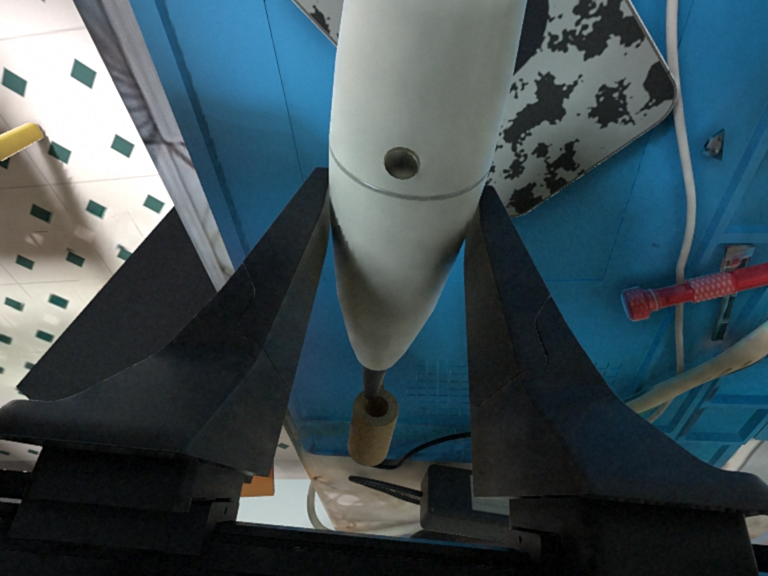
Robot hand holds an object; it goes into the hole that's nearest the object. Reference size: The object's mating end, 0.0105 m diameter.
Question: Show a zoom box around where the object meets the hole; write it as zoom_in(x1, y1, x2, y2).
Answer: zoom_in(290, 330, 400, 440)
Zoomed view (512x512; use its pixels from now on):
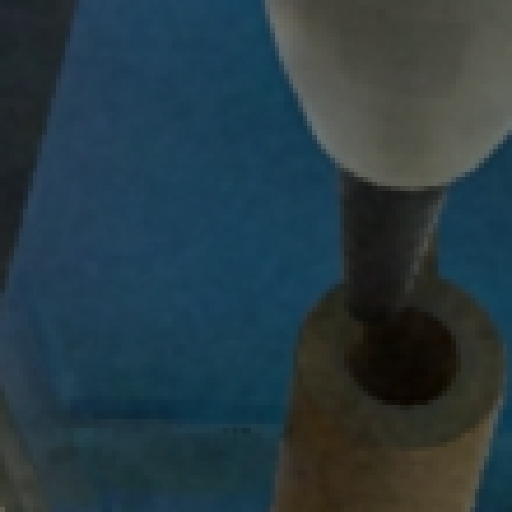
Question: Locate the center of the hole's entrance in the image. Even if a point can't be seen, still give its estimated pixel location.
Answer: (402, 355)
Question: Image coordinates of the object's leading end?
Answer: (374, 295)
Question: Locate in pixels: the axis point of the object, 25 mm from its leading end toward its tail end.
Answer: (392, 181)
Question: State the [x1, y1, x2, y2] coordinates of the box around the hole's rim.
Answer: [344, 305, 459, 407]
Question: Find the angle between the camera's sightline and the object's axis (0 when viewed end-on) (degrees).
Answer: 24
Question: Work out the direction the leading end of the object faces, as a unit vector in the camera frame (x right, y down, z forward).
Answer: [-0.09, 0.60, 0.79]
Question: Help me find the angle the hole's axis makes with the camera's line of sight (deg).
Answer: 34
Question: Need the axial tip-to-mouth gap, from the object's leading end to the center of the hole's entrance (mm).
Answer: 3.8
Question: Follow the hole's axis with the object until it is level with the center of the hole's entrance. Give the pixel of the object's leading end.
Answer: (369, 317)
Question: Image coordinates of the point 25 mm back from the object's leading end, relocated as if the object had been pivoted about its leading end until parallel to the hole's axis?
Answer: (403, 136)
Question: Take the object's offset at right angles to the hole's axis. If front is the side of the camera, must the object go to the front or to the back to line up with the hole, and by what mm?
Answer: To the front, 3.5 mm.
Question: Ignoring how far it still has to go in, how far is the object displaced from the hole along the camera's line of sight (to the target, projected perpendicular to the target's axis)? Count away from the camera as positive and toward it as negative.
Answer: +3.5 mm
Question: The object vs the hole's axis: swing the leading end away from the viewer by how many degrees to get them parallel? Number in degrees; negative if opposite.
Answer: -11
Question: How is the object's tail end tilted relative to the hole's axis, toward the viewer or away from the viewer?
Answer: Toward
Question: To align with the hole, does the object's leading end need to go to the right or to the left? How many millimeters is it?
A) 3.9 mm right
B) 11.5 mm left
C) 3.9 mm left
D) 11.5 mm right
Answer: A
